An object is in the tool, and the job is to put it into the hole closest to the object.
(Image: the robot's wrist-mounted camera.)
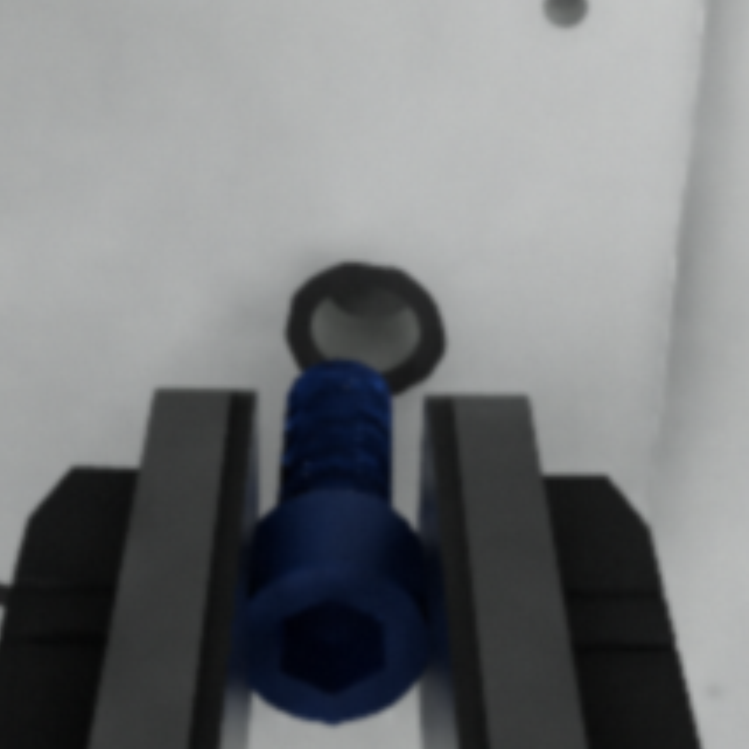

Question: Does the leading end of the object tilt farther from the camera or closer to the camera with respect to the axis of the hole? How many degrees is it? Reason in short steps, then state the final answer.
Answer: If it were straight, the object would be seen about 32° from end-on
It's seen about 33° from end-on
Its rear end leans 33 - 32 = 1° farther from the camera, so its leading end points closer to the camera
Answer: closer, 1 degree
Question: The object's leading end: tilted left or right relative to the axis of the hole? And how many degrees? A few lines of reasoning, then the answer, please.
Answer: Leading end at (339, 400)
20 mm back along its center line: (336, 564)
If it were straight, that would be at (318, 558)
The difference has a component of 18.2 px right
At about 14.83 px/mm, that's 18.2 / 14.83 = 1.2 mm
Its rear end leans asin(1.2 / 20) = 3° that way, so its leading end points left
Answer: left, 3 degrees
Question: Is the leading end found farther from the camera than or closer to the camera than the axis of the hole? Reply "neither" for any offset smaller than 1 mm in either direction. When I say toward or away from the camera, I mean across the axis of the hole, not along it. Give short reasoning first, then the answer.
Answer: Leading end at (339, 400), hole at (364, 332)
Gap along the axis ≈ 7.7 mm
Pushed straight in, it lands at (345, 349)
Its miss has a component of 18.7 px farther from the camera
Scale that way ≈ 10.79 px/mm
Offset = 18.7 / 10.79 = 1.7 mm
Answer: farther
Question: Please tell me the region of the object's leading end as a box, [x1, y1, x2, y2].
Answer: [285, 354, 392, 445]
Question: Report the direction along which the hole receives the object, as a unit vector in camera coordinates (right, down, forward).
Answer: [0.04, -0.36, 0.93]
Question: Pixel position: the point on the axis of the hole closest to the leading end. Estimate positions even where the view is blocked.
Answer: (359, 382)
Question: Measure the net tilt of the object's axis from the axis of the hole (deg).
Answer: 4 degrees
